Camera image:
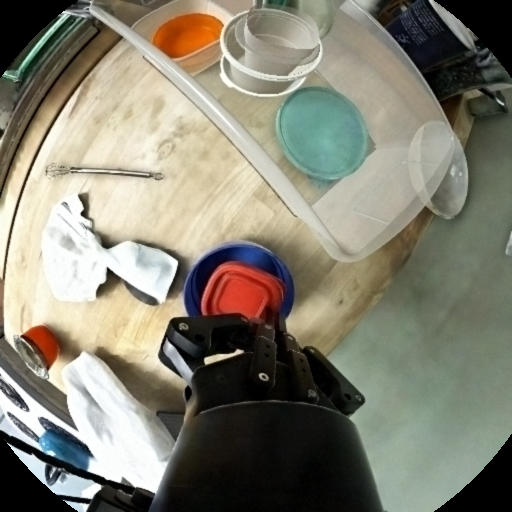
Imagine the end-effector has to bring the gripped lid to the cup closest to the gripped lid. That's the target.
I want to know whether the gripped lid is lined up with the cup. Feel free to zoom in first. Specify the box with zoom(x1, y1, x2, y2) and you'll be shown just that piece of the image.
zoom(120, 150, 350, 380)
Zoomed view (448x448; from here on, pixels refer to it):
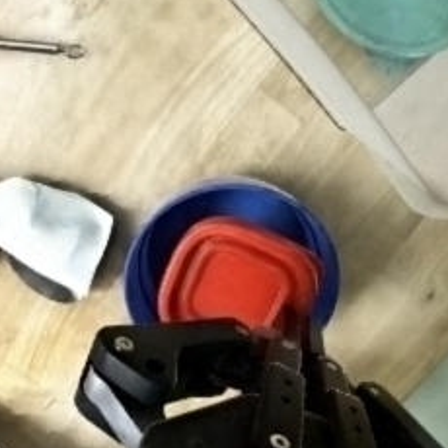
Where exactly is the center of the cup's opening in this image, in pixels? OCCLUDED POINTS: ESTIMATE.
(233, 292)
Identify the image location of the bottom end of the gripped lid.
(241, 291)
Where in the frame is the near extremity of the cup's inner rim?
(216, 189)
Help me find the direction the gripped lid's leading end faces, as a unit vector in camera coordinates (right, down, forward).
[0.06, -0.18, 0.98]
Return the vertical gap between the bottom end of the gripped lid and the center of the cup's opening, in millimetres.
7.6 mm
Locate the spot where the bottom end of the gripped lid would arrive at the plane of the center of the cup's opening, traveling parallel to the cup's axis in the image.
(239, 284)
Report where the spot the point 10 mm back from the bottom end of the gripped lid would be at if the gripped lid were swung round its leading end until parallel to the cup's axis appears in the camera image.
(242, 301)
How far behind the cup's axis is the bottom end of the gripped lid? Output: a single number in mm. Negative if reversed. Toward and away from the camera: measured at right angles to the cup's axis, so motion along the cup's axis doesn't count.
-3.7
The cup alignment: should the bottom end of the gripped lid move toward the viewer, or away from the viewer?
Away
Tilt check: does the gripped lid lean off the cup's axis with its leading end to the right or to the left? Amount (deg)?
Right, 11°
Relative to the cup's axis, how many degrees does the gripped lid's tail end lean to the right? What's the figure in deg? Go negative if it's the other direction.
-11
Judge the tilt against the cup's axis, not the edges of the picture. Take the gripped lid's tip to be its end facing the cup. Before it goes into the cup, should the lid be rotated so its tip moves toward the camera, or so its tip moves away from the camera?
It should be rotated so its tip moves toward the camera.
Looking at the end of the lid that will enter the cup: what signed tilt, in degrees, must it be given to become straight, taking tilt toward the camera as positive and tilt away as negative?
6°
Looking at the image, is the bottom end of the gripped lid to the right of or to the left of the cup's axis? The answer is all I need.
Right
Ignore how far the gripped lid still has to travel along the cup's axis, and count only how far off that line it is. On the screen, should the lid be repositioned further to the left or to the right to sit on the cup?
It should be repositioned further to the left.
